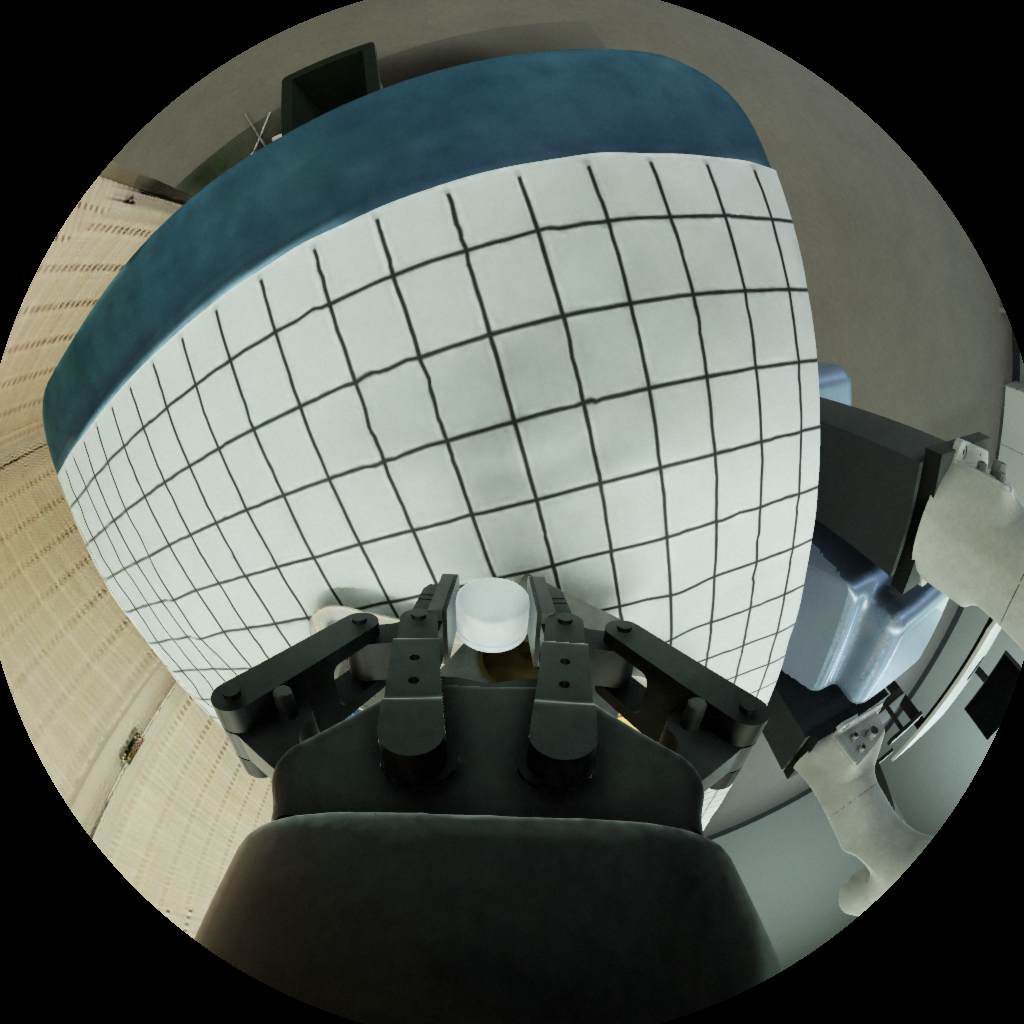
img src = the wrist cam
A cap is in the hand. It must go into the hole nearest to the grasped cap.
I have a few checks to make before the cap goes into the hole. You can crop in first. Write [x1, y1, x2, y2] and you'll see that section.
[410, 550, 620, 760]
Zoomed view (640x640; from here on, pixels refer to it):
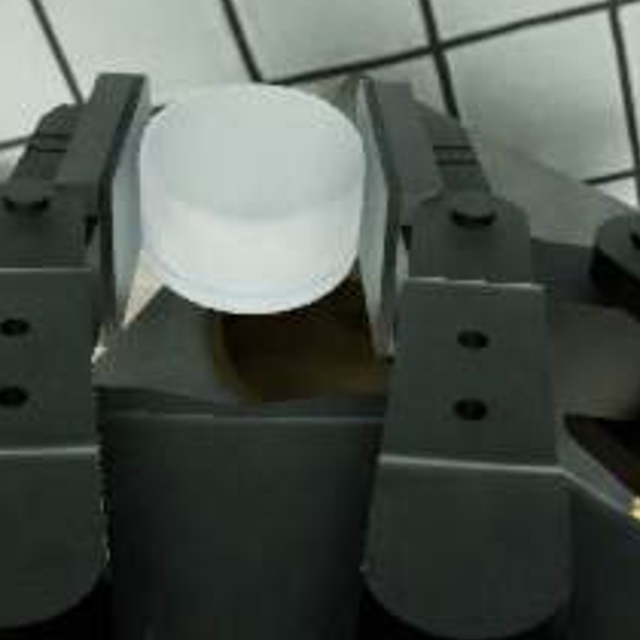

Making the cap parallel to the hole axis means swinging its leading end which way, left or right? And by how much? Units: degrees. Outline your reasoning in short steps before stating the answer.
Leading end at (250, 236)
10 mm back along its center line: (251, 182)
If it were straight, that would be at (270, 184)
The difference has a component of 17.8 px left
At about 7.35 px/mm, that's 17.8 / 7.35 = 2.4 mm
Its back end leans asin(2.4 / 10) = 14° that way, so its leading end points right
Answer: left, 14°

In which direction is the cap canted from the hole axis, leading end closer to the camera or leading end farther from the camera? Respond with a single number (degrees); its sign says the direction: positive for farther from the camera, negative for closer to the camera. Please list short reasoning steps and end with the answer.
Leading end at (250, 236)
10 mm back along its center line: (251, 182)
If it were straight, that would be at (270, 184)
The difference has a component of 3.7 px closer to the camera
At about 4.54 px/mm, that's 3.7 / 4.54 = 0.8 mm
Its back end leans asin(0.8 / 10) = 5° that way, so its leading end points farther from the camera
Answer: 5

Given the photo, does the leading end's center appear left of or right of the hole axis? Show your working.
Leading end at (250, 236), hole at (328, 346)
Gap along the axis ≈ 15.0 mm
Pushed straight in, it lands at (222, 305)
Its miss has a component of 113.5 px left
Scale that way ≈ 6.71 px/mm
Offset = 113.5 / 6.71 = 16.9 mm
Answer: left

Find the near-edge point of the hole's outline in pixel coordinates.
(299, 422)

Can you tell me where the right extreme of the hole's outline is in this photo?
(430, 386)

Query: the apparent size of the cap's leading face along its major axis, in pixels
217 px

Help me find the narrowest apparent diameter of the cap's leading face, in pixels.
146 px

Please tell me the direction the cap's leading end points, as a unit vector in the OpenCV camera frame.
[-0.05, 0.91, 0.42]

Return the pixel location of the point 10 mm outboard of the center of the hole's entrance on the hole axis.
(350, 302)

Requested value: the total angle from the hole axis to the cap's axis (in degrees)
15°
